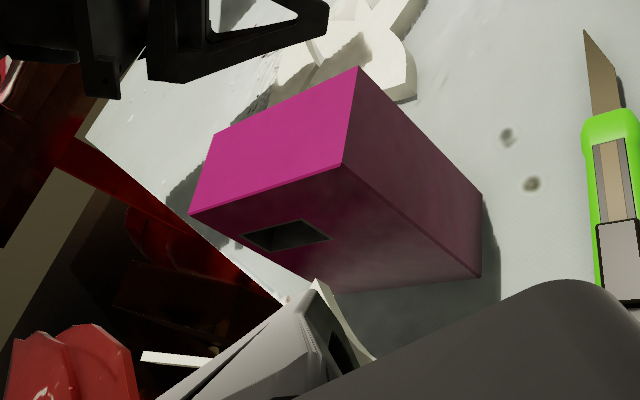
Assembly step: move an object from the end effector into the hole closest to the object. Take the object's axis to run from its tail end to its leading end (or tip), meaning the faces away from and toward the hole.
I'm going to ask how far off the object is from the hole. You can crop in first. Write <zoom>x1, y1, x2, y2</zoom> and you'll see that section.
<zoom>140, 80, 460, 400</zoom>
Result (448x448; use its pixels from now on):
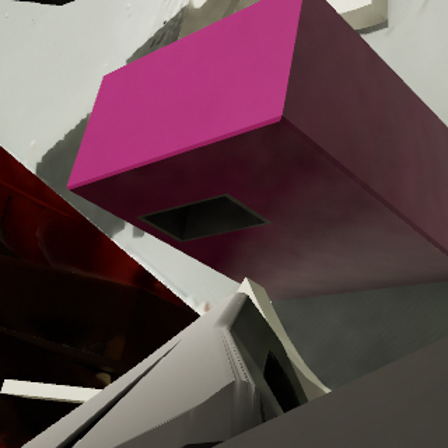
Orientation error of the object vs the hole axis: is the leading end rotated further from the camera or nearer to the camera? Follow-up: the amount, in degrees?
nearer, 6 degrees
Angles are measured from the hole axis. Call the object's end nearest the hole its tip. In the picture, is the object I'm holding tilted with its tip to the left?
Yes
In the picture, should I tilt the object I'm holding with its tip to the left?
No
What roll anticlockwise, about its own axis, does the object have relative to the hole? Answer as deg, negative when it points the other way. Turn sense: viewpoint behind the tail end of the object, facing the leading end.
-17
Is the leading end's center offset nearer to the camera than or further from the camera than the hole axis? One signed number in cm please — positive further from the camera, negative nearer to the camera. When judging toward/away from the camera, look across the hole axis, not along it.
-0.56
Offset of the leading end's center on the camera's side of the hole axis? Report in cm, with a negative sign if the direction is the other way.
+0.56
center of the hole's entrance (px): (201, 219)
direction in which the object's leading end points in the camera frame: [0.12, -0.92, 0.38]
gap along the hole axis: 1.37 cm
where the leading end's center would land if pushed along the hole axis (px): (266, 221)
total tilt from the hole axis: 7 degrees
